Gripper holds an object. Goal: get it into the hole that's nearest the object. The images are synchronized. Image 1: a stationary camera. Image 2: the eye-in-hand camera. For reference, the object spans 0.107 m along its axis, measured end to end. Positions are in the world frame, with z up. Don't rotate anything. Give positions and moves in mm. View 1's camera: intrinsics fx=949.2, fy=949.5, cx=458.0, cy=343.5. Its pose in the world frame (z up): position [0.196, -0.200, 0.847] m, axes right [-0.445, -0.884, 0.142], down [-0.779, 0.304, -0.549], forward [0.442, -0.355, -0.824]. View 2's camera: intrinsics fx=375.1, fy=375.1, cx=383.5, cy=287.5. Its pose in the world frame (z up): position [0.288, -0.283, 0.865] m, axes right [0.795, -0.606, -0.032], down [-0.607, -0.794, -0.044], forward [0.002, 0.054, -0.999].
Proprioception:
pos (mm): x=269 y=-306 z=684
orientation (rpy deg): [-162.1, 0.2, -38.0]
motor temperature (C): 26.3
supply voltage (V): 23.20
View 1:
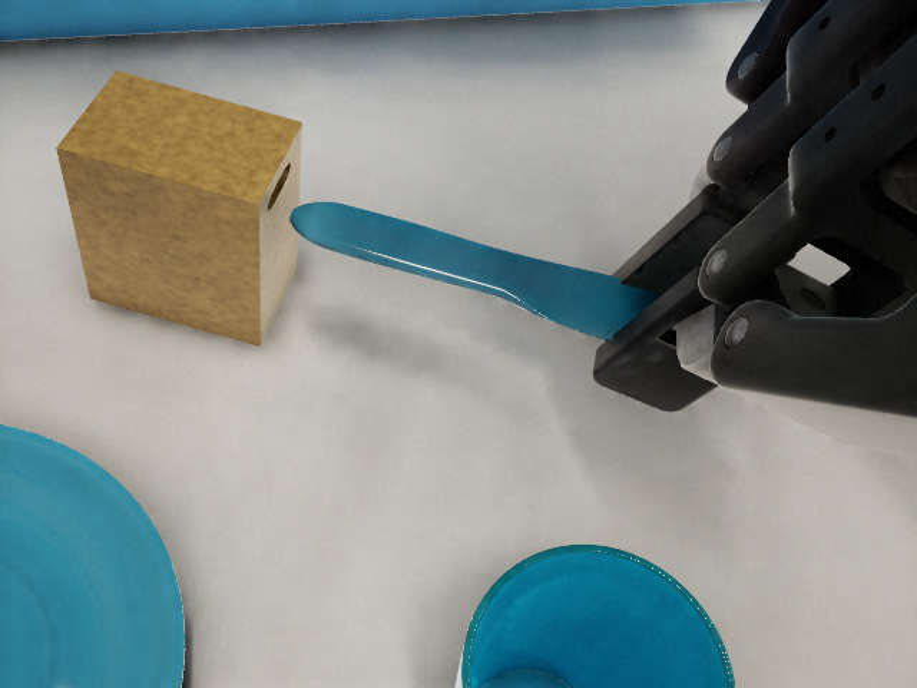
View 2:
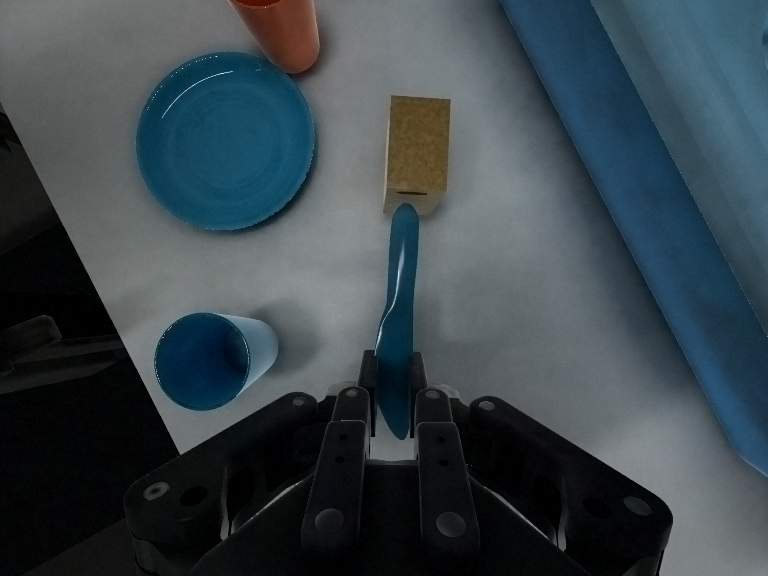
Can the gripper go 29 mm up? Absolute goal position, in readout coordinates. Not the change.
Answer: x=269 y=-306 z=713
